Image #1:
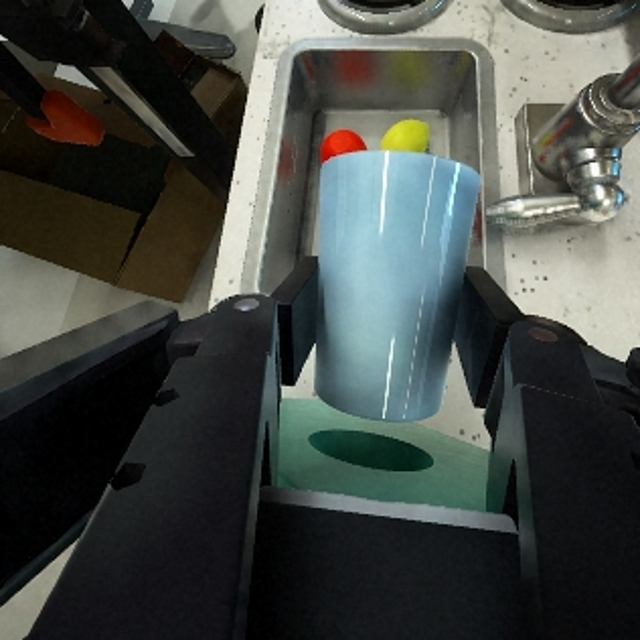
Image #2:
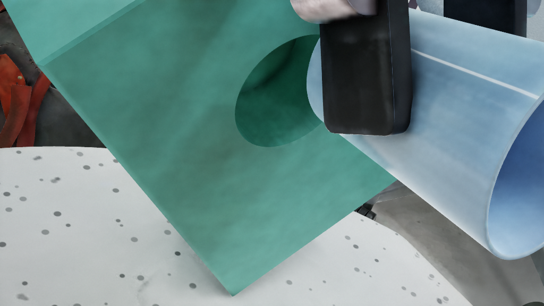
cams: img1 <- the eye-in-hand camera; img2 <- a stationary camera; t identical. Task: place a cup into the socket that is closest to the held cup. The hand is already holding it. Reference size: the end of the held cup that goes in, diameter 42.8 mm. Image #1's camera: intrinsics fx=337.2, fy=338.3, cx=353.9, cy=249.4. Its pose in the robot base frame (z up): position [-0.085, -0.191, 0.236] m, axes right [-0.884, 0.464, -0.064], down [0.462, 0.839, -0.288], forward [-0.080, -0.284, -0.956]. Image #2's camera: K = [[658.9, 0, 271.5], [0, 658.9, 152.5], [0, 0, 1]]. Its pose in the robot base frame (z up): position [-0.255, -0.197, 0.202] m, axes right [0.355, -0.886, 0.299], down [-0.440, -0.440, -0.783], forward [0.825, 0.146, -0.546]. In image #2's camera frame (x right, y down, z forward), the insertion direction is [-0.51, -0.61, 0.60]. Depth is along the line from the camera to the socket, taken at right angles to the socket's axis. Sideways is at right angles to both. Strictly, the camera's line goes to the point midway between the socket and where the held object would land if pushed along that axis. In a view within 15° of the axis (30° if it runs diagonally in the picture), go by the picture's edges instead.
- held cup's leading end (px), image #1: (376, 394)
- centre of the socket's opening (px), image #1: (370, 447)
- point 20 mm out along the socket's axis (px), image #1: (377, 386)
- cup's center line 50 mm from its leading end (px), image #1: (393, 229)
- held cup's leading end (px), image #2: (357, 64)
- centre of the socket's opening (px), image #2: (294, 93)
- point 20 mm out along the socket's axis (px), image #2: (328, 130)
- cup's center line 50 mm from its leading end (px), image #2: (499, 135)
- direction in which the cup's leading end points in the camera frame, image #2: [-0.58, -0.42, 0.70]
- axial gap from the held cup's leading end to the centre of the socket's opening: 19.8 mm
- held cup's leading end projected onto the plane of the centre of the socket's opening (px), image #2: (319, 29)
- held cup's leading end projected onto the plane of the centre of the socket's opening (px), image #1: (367, 469)

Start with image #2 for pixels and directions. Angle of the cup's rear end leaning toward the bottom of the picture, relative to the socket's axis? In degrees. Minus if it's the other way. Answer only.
-11

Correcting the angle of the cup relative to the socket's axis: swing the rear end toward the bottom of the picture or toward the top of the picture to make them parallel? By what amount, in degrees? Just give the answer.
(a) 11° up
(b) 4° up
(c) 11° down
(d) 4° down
c

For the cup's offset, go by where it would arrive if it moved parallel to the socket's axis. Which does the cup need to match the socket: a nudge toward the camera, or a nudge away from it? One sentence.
It needs a nudge away from the camera.

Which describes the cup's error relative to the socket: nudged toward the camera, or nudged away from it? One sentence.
It's nudged toward the camera.

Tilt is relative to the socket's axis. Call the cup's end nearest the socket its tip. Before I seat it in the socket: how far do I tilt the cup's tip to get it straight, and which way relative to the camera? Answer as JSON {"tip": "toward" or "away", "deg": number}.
{"tip": "toward", "deg": 6}

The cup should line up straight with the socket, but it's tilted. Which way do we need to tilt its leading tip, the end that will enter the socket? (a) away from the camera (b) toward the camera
b
